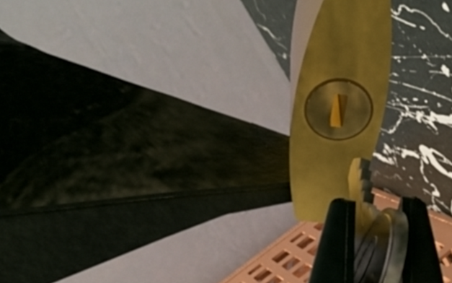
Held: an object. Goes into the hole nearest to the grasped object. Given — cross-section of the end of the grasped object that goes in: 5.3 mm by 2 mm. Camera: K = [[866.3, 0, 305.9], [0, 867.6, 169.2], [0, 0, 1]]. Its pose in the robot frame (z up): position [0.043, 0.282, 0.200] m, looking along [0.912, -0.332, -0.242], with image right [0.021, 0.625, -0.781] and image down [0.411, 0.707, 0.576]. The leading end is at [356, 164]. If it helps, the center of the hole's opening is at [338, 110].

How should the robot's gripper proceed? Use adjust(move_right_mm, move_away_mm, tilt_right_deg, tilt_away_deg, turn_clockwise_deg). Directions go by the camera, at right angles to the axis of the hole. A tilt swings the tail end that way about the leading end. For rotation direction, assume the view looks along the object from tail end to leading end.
adjust(-2.0, -4.9, 0, 3, -11)
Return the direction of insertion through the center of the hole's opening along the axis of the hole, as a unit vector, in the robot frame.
[0.58, -0.65, -0.49]
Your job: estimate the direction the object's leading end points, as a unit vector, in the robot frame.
[0.62, -0.62, -0.48]
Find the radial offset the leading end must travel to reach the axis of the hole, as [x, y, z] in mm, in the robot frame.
[-3.8, -3.6, 0.3]
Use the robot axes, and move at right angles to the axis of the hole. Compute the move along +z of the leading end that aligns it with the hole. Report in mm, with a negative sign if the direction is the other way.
0
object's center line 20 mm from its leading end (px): [364, 228]
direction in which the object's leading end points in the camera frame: [0.00, -0.46, 0.89]
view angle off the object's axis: 27°
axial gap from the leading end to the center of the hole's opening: 10 mm
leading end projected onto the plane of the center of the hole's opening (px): [353, 134]
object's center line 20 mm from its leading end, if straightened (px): [365, 234]
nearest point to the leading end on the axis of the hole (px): [341, 139]
